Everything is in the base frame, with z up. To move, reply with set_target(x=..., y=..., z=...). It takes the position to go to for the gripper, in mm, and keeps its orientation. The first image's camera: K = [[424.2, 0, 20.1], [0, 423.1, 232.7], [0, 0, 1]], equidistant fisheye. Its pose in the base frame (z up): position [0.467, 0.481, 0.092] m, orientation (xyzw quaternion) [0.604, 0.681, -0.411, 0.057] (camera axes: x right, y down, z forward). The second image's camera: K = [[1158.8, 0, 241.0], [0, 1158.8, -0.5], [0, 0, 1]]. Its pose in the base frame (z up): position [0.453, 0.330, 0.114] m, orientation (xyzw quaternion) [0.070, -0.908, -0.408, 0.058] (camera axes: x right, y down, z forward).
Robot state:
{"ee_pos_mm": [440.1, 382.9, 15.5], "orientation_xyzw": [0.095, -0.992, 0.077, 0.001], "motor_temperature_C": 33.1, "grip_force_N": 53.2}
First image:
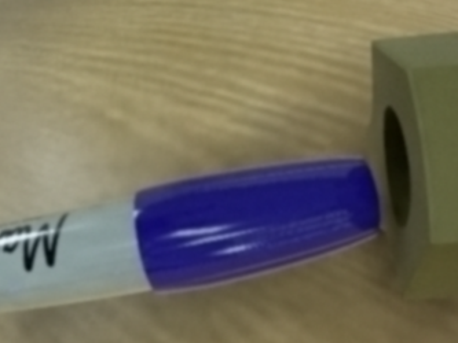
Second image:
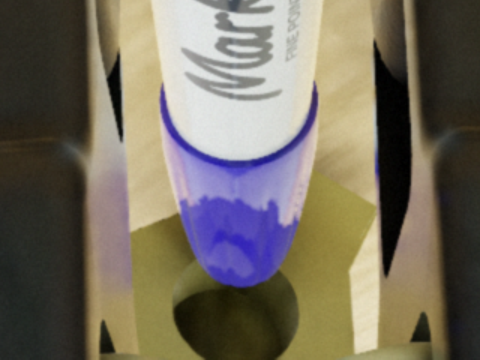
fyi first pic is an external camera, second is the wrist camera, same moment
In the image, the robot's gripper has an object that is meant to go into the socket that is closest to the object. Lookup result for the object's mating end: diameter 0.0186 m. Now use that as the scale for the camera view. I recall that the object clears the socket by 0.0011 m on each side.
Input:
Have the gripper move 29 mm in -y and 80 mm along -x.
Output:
set_target(x=360.1, y=353.9, z=15.5)
